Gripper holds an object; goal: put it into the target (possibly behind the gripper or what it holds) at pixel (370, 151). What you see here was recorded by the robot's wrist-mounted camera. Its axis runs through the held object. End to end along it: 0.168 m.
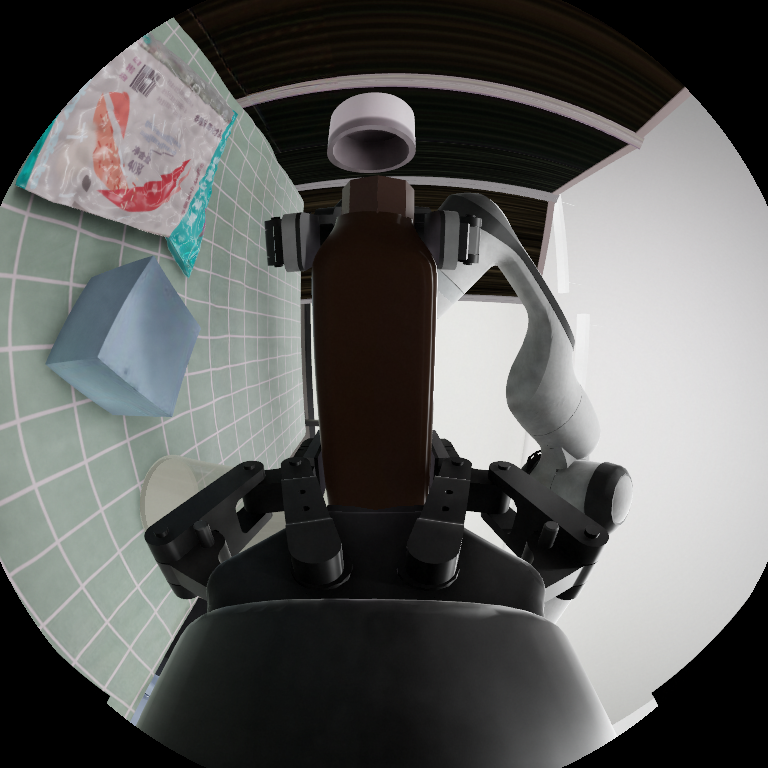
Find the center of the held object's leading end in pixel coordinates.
(378, 188)
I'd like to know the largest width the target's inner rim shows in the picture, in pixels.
77 px
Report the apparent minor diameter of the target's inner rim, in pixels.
40 px
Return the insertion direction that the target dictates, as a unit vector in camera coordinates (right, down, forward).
[-0.01, -0.98, -0.18]
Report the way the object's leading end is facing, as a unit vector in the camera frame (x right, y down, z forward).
[0.01, -0.95, -0.30]
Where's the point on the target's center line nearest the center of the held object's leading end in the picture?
(370, 180)
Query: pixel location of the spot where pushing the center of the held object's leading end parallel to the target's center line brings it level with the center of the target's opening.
(378, 160)
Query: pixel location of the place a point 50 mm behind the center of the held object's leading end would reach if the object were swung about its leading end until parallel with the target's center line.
(379, 299)
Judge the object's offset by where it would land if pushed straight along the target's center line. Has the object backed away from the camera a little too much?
Yes
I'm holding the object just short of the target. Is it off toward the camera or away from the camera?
It's off away from the camera.
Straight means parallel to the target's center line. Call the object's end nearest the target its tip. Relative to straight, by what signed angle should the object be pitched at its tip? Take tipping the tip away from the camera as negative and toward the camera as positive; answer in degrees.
-7°
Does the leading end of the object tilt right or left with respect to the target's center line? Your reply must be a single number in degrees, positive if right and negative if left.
+1
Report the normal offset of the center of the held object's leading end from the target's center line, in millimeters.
7.8 mm
